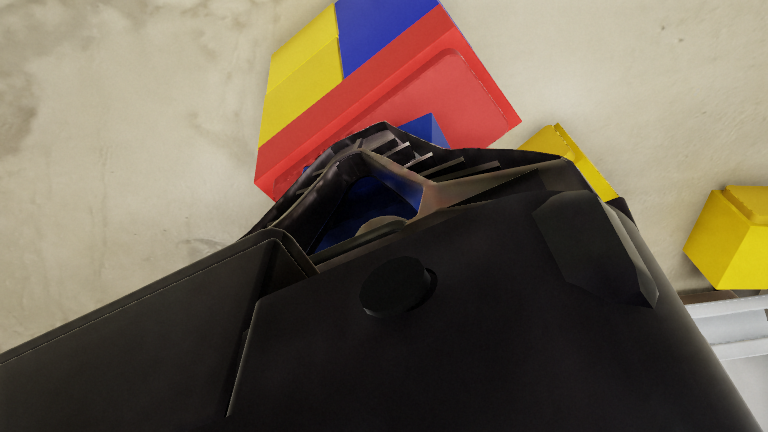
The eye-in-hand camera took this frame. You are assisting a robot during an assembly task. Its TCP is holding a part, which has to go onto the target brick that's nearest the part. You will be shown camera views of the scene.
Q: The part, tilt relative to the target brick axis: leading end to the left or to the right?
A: right

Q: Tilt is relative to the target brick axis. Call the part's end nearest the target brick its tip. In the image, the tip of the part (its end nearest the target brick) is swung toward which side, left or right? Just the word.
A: right
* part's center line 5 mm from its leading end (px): [397, 208]
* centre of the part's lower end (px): [398, 195]

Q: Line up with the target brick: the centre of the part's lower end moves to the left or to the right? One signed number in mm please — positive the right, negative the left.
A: -0.3

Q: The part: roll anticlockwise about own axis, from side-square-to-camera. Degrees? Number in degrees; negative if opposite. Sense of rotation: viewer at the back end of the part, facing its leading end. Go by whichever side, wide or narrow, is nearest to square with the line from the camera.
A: 31
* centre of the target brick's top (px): [389, 161]
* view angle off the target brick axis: 31 degrees
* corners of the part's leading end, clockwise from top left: [303, 167], [431, 111], [489, 221], [371, 263]

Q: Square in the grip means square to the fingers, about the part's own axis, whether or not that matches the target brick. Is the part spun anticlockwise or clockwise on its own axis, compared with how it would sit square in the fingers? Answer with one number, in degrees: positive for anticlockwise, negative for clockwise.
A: 0
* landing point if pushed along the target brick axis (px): [390, 161]

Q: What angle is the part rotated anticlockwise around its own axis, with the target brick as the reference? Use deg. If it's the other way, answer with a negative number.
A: -9

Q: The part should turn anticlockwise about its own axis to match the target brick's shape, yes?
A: yes
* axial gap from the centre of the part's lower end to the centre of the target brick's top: 15.5 mm
